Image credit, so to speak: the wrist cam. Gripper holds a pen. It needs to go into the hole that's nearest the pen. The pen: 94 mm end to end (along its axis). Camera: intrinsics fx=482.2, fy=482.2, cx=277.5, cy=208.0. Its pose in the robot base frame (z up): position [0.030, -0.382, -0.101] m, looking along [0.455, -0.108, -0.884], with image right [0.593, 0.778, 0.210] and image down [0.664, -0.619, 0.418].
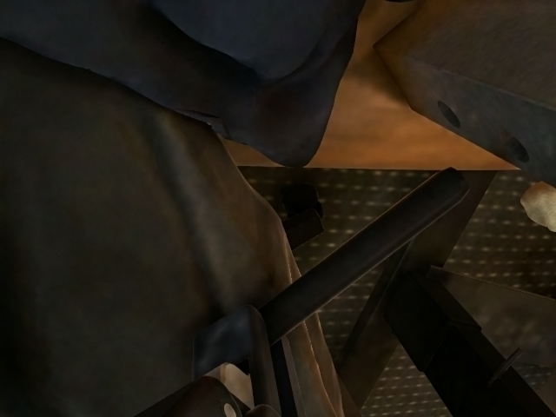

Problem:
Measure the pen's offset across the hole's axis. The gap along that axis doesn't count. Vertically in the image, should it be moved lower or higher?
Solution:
Lower
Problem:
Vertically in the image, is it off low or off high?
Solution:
High
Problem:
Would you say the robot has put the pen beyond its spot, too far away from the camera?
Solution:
No
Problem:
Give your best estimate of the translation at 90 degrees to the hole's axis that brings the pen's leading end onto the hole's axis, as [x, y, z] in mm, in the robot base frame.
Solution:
[4.3, 0.0, -1.9]
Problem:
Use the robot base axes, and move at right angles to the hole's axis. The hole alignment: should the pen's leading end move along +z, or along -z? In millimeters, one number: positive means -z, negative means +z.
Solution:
1.9
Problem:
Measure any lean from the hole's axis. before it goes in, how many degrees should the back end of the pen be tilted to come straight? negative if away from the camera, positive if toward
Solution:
-4°
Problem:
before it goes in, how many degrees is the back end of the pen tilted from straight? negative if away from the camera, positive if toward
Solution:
+4°
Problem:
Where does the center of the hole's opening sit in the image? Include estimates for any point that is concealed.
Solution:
(513, 146)
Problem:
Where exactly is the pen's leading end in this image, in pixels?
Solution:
(459, 178)
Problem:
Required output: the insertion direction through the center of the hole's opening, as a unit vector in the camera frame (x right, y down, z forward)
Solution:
[0.78, -0.62, -0.11]
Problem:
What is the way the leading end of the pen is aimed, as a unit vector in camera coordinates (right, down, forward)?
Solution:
[0.79, -0.61, -0.04]
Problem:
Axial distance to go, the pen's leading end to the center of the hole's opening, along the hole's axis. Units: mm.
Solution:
18.9 mm
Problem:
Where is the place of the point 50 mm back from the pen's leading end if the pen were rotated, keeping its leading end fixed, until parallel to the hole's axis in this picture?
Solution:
(324, 281)
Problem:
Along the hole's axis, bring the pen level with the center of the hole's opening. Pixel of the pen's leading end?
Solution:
(512, 137)
